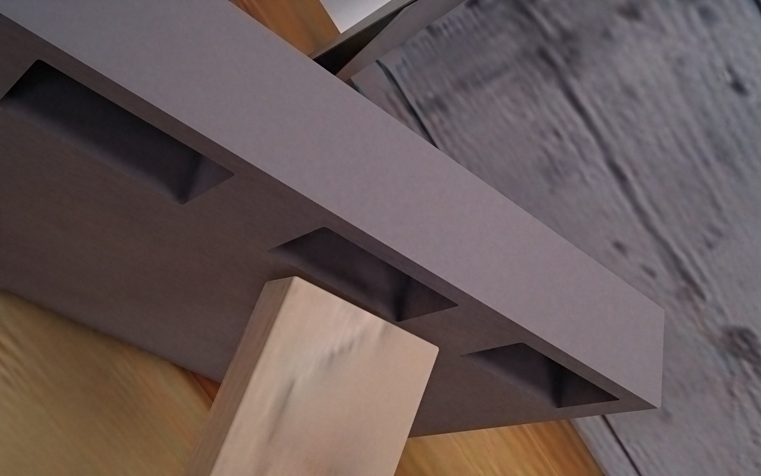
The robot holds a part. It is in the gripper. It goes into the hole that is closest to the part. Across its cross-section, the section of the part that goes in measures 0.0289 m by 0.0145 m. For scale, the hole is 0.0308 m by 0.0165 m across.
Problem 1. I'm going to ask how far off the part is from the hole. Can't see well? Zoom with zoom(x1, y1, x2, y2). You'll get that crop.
zoom(180, 116, 540, 476)
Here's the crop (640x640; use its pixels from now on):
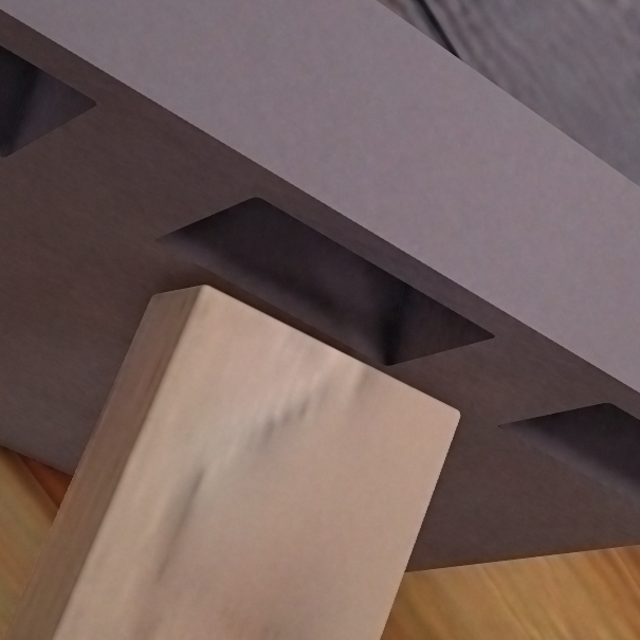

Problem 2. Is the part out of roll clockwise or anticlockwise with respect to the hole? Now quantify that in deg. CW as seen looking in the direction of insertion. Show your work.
Across its leading end, its midline runs from (177, 286) to (428, 410)
Matched to the hole, that would run from (189, 285) to (414, 409)
So it's rolled about 10° anticlockwise
So: anticlockwise, 10 deg

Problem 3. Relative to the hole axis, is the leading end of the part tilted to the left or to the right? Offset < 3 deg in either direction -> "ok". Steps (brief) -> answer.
Leading end at (307, 350)
20 mm back along its center line: (228, 549)
If it were straight, that would be at (261, 551)
The difference has a component of 33.4 px to the left
At about 10.98 px/mm, that's 33.4 / 10.98 = 3.0 mm
Its back end leans asin(3.0 / 20) = 9° that way, so its leading end points to the right
So: right

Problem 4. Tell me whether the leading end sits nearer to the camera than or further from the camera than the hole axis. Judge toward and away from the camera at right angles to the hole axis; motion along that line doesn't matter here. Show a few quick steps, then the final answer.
Leading end at (307, 350), hole at (327, 289)
Gap along the axis ≈ 6.0 mm
Pushed straight in, it lands at (319, 295)
Its miss has a component of 8.0 px further from the camera
Scale that way ≈ 4.35 px/mm
Offset = 8.0 / 4.35 = 1.8 mm
So: further

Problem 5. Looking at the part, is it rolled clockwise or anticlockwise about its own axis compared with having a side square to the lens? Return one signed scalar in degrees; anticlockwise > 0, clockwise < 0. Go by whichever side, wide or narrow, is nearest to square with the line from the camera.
-22

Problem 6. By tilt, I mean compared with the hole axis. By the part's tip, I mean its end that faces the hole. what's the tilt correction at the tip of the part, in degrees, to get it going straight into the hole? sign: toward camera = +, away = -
-11°

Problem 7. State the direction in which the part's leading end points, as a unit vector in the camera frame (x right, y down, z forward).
[0.36, -0.89, 0.29]

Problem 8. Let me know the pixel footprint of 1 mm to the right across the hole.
10.3

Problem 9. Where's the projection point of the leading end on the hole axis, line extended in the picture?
(315, 345)

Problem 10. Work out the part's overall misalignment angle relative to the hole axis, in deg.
14 deg
